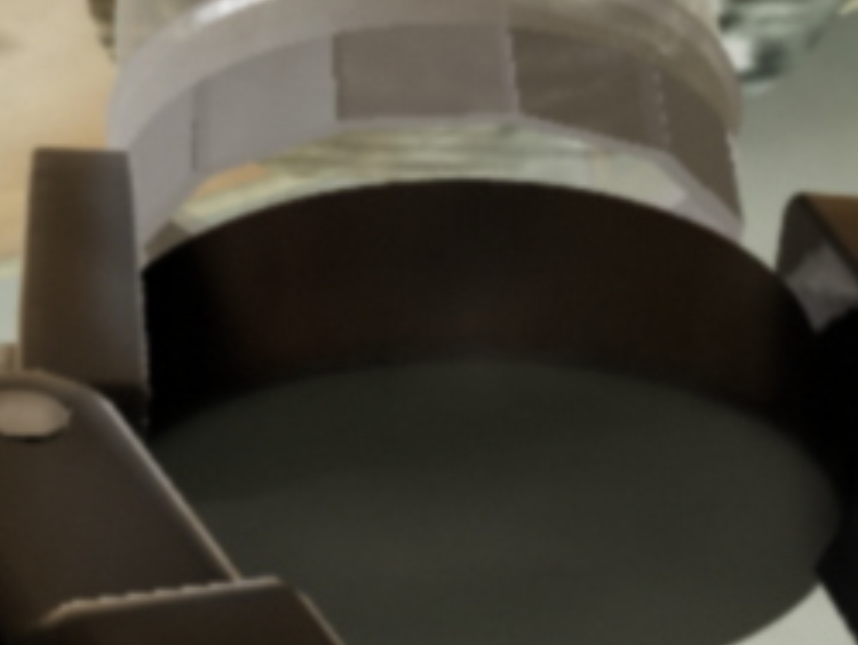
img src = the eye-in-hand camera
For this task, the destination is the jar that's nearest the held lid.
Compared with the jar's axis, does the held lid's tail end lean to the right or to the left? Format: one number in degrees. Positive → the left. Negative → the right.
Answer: 1
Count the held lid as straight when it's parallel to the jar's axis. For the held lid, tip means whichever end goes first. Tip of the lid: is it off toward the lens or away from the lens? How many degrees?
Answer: Away from the lens, 5°
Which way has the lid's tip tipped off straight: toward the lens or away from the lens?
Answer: Away from the lens, by 5°.
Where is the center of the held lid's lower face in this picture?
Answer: [440, 380]
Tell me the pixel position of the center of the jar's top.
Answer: [429, 276]
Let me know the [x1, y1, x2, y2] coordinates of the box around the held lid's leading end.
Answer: [84, 175, 815, 542]
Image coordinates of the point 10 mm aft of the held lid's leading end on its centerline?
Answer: [452, 512]
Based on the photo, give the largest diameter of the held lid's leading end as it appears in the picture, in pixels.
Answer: 732 px
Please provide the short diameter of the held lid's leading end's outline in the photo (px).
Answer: 366 px
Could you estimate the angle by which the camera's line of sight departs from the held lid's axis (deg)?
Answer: 60°
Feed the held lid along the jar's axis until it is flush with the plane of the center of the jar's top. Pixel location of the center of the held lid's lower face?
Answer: [430, 280]
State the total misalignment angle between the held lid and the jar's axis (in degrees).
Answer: 5°
